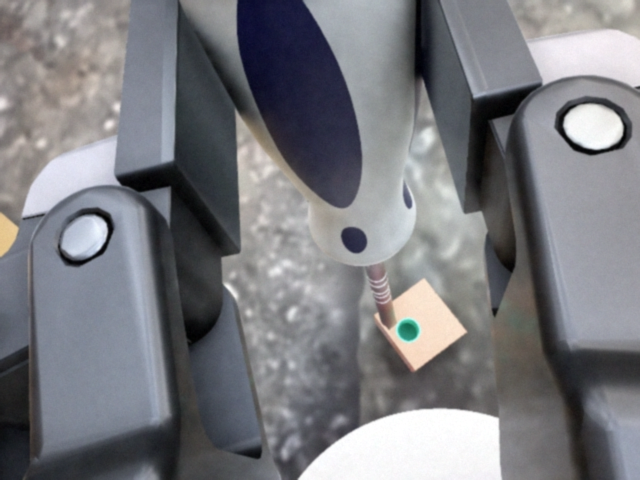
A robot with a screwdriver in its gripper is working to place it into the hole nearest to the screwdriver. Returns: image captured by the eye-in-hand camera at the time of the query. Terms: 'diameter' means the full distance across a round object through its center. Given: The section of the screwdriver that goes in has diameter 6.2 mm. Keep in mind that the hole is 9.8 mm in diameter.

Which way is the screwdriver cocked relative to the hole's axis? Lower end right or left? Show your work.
Lower end at (390, 327)
50 mm back along its center line: (380, 289)
If it were straight, that would be at (390, 315)
The difference has a component of 9.4 px left
At about 2.93 px/mm, that's 9.4 / 2.93 = 3.2 mm
Its back end leans asin(3.2 / 50) = 4° that way, so its lower end points right
=> right

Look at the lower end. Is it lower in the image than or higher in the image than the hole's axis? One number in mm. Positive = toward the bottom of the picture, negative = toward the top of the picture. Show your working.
Lower end at (390, 327), hole at (408, 330)
Gap along the axis ≈ 18.6 mm
Pushed straight in, it lands at (390, 331)
Its miss has a component of 0.8 px toward the bottom of the picture
Scale that way ≈ 2.18 px/mm
Offset = 0.8 / 2.18 = 0.4 mm
=> 0.4

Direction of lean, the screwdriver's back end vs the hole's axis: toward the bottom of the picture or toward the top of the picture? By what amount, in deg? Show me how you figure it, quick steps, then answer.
Lower end at (390, 327)
50 mm back along its center line: (380, 289)
If it were straight, that would be at (390, 315)
The difference has a component of 25.8 px toward the top of the picture
At about 2.9 px/mm, that's 25.8 / 2.9 = 8.9 mm
Its back end leans asin(8.9 / 50) = 10° that way, so its lower end points toward the bottom of the picture
=> 10° up

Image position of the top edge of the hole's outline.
(407, 319)

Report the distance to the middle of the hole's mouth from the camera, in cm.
25.3 cm

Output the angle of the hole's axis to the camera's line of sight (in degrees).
5
